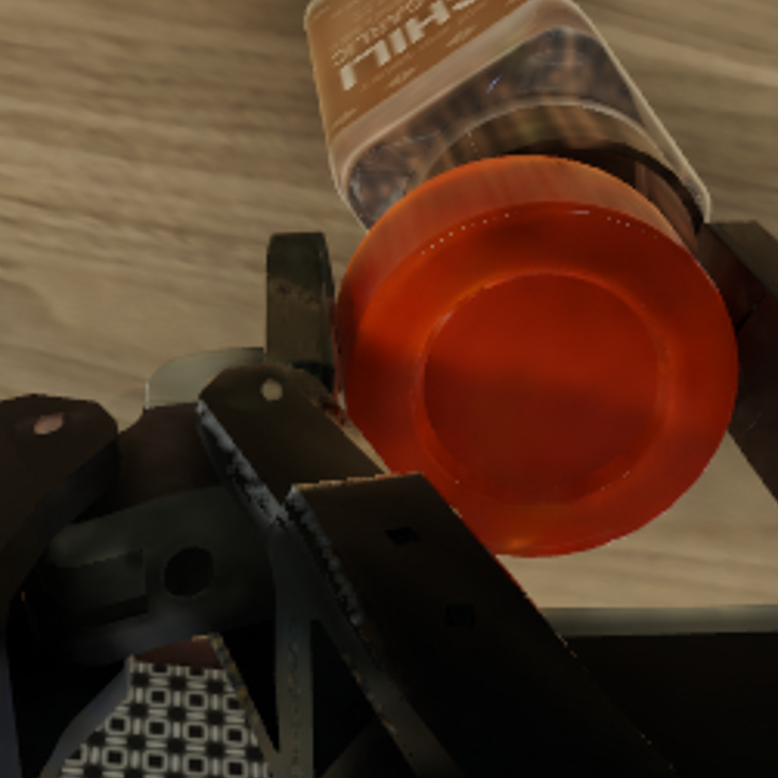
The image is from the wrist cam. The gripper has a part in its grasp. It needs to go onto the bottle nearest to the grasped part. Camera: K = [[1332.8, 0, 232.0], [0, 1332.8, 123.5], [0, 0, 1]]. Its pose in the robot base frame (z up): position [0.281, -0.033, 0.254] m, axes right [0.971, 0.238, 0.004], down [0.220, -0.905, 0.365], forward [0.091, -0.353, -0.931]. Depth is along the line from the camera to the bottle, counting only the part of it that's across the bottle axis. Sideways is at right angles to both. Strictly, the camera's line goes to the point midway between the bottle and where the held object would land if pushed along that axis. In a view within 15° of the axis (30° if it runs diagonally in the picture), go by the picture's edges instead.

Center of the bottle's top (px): x=562, y=272
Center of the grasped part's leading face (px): x=515, y=328
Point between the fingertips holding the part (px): x=503, y=290
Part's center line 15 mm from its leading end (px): x=540, y=384
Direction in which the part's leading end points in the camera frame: [0.02, -0.27, 0.96]
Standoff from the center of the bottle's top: 8.3 mm
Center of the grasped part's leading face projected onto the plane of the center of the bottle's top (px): x=501, y=295
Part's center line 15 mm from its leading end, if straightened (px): x=542, y=396
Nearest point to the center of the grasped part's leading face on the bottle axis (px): x=578, y=304
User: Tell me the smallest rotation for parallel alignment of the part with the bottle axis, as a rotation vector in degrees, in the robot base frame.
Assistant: [5, 3, 0]
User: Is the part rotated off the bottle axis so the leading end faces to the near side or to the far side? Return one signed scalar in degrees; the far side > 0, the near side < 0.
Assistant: 6
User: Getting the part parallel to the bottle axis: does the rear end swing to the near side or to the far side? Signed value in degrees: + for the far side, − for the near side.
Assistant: 6
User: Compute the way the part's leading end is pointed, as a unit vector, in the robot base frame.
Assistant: [0.04, -0.09, -0.99]
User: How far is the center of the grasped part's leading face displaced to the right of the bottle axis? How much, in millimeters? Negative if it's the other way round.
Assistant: -8.1
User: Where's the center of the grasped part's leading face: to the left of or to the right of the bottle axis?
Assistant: Left
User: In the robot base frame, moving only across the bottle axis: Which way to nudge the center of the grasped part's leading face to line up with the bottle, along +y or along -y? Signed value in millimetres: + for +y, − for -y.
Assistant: 4.9
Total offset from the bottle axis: 8.2 mm
